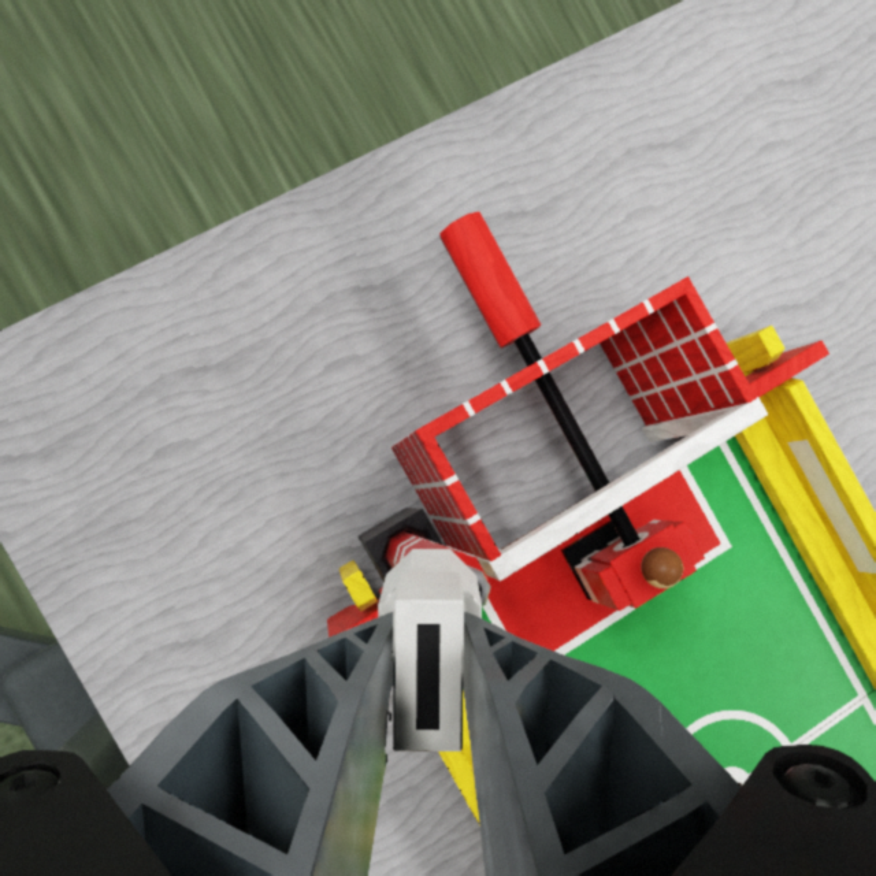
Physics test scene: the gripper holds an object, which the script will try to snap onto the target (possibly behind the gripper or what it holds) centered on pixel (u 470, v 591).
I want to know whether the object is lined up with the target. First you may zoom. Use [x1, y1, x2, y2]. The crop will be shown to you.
[330, 510, 520, 700]
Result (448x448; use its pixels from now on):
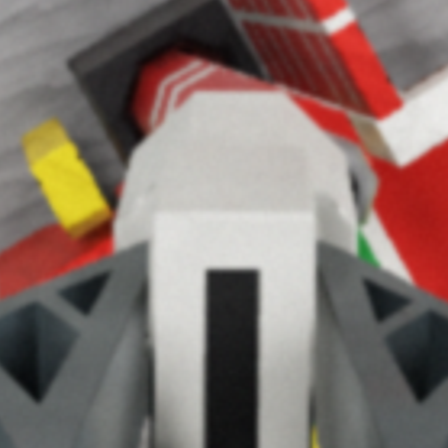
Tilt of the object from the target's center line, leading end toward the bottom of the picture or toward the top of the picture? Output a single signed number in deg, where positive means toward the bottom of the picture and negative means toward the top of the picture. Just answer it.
-9
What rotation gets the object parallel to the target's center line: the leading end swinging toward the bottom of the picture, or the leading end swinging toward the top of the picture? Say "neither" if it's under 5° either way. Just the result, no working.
Down
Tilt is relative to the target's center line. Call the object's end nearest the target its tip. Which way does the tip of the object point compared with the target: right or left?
Right
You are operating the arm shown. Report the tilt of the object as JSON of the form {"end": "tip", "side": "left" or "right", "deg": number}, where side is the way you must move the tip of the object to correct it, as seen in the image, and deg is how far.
{"end": "tip", "side": "left", "deg": 9}
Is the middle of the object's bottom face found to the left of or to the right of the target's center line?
Left
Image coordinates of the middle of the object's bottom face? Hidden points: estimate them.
(238, 195)
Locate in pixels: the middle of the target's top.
(331, 191)
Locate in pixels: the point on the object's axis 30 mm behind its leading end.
(233, 341)
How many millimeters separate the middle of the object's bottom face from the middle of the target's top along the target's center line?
Hard to tell when looking along the axis: about 0 to 8 mm. A look from the side would settle it.
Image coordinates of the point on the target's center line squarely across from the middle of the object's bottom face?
(336, 194)
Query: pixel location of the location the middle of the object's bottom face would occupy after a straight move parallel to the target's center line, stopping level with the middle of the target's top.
(235, 192)
